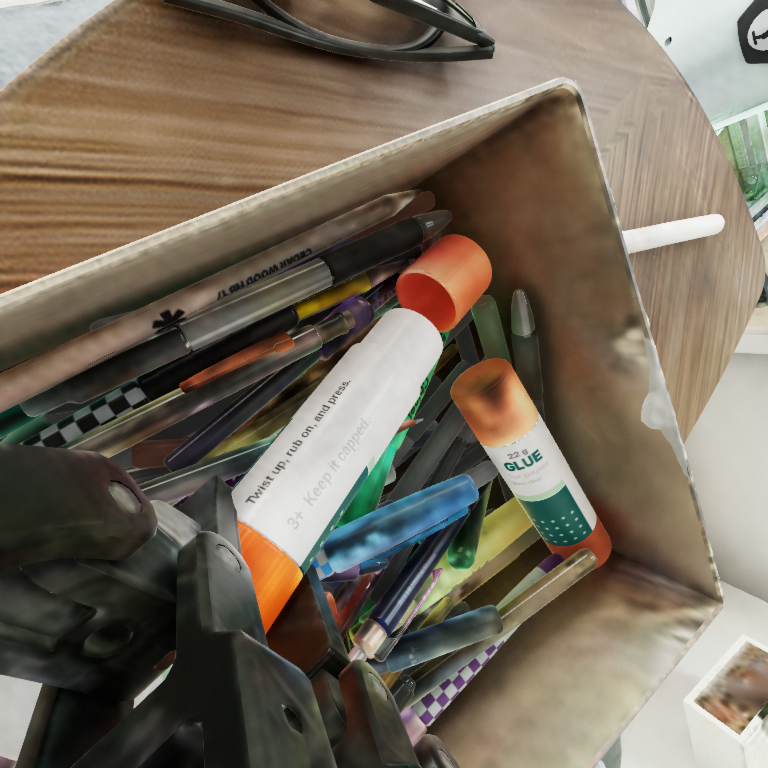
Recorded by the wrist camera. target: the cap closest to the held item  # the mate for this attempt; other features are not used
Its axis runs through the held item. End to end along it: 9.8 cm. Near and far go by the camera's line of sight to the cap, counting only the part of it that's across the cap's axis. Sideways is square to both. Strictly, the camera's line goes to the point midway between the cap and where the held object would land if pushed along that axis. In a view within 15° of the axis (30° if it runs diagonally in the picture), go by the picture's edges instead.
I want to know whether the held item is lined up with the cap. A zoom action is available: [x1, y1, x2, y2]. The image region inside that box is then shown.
[170, 230, 530, 590]
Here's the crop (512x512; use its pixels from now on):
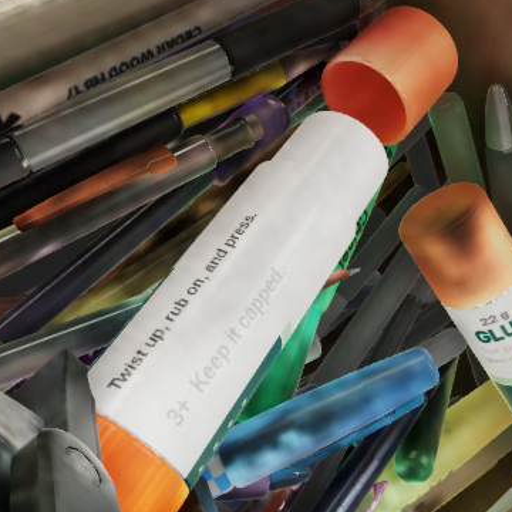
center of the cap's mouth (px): (364, 103)
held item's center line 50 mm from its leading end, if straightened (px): (202, 304)
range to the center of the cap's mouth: 16.0 cm
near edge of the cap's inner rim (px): (386, 78)
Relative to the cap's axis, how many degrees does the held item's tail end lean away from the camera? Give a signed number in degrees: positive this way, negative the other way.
-5
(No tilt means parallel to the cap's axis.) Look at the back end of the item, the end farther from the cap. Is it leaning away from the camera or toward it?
Toward it
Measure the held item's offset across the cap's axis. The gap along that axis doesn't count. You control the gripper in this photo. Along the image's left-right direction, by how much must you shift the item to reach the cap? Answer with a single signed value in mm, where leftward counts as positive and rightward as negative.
+4.3 mm
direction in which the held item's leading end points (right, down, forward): [0.49, -0.68, 0.54]
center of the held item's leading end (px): (342, 151)
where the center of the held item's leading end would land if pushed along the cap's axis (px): (376, 115)
